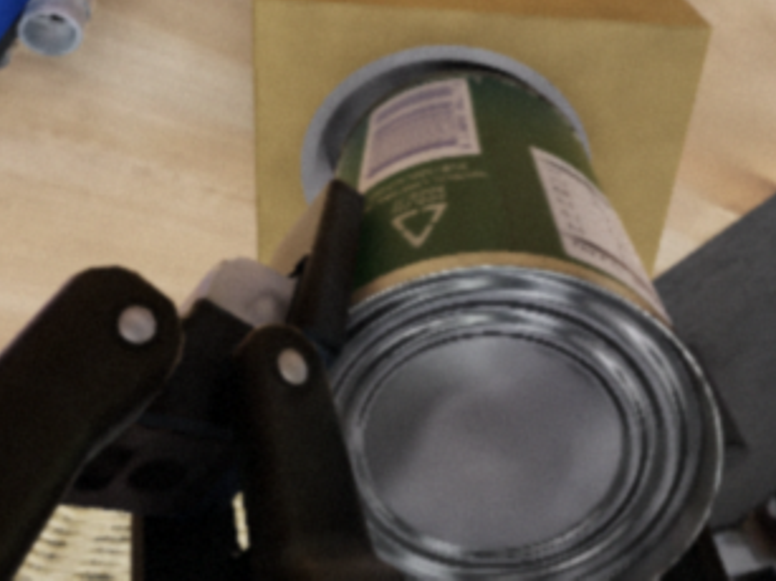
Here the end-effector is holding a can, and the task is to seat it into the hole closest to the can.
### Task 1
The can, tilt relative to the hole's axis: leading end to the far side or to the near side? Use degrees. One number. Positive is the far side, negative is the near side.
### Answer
8

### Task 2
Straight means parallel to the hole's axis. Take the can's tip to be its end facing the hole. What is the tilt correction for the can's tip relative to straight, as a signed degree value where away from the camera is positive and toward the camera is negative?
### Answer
-8°

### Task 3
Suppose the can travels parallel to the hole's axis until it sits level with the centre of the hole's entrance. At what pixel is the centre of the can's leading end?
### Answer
[460, 178]

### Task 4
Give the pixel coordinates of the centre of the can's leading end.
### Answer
[461, 189]

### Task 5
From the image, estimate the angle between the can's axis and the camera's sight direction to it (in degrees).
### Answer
31

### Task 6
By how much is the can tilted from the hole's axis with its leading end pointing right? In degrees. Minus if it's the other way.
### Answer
-1

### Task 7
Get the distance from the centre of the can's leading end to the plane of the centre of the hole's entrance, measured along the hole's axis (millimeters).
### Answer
4.6

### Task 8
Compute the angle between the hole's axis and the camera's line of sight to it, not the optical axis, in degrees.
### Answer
37

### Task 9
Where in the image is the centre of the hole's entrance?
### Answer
[444, 175]

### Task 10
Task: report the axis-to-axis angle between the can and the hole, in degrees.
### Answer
8
